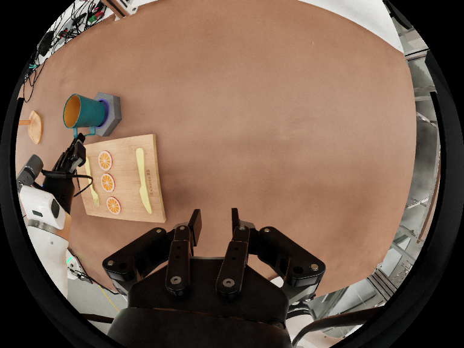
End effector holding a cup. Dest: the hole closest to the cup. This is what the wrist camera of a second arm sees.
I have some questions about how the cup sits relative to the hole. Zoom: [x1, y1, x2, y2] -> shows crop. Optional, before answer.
[30, 60, 130, 160]
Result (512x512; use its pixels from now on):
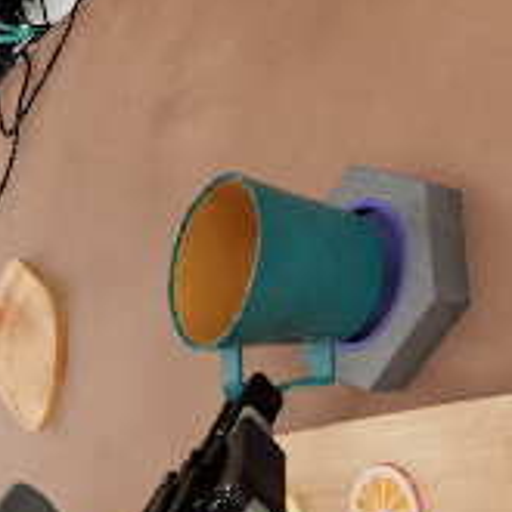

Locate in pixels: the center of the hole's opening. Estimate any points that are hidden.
[354, 274]

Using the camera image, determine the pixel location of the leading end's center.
[343, 278]

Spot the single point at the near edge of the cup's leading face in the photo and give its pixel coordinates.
[384, 283]

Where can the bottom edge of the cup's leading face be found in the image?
[332, 341]

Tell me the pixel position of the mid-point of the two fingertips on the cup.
[258, 395]

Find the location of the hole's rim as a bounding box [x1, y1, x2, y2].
[312, 207, 401, 343]

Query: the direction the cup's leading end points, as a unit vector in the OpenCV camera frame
[-0.03, -0.20, 0.98]

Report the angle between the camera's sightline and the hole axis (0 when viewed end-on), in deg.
46 deg

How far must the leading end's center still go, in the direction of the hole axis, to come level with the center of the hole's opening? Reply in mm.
Unclear from this far: roughly 0 to 38 mm. A closer look would settle it.

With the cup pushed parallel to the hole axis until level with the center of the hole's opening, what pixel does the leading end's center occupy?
[347, 278]

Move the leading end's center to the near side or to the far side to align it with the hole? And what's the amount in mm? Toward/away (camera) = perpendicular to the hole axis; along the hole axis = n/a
Can't tell exactly from this view: somewhere between 11.0 mm to the near side and 1.0 mm to the far side. I'd look again from closer, or from another side.
